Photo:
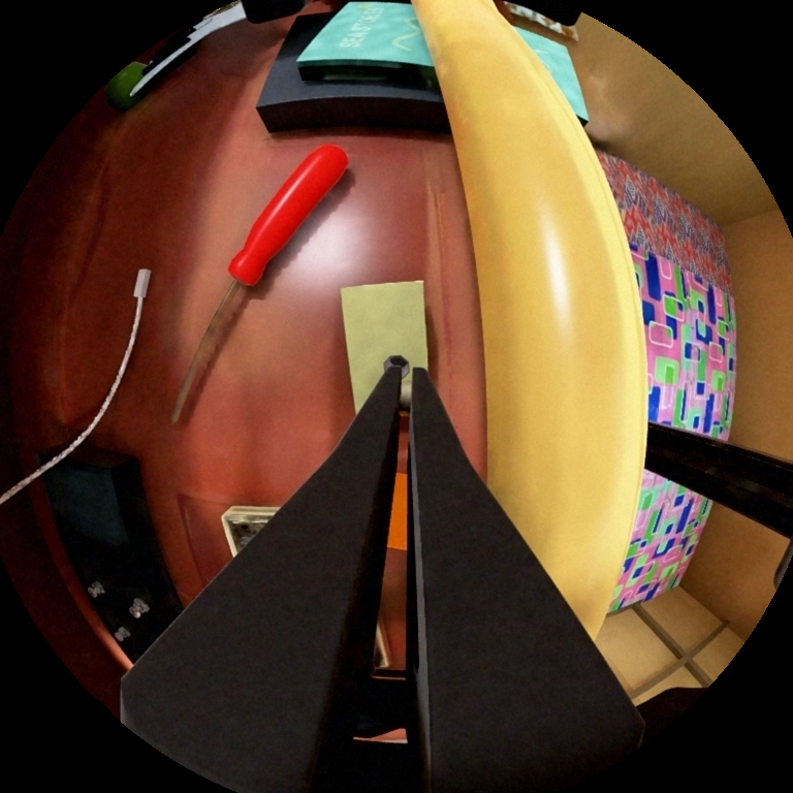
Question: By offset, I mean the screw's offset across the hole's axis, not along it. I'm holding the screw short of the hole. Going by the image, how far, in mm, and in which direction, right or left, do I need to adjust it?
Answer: 5.9 mm, left

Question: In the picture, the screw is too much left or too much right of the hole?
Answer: Too much right

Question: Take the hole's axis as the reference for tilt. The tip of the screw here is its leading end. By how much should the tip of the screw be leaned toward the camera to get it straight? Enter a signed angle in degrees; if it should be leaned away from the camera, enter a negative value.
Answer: 17°

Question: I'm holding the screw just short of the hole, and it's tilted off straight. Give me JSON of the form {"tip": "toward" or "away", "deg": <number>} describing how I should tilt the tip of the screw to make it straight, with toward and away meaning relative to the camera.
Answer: {"tip": "toward", "deg": 17}

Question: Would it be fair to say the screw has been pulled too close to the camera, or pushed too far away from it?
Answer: pushed

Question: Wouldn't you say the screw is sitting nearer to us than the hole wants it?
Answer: No

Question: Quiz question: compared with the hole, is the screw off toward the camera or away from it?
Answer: Away from it
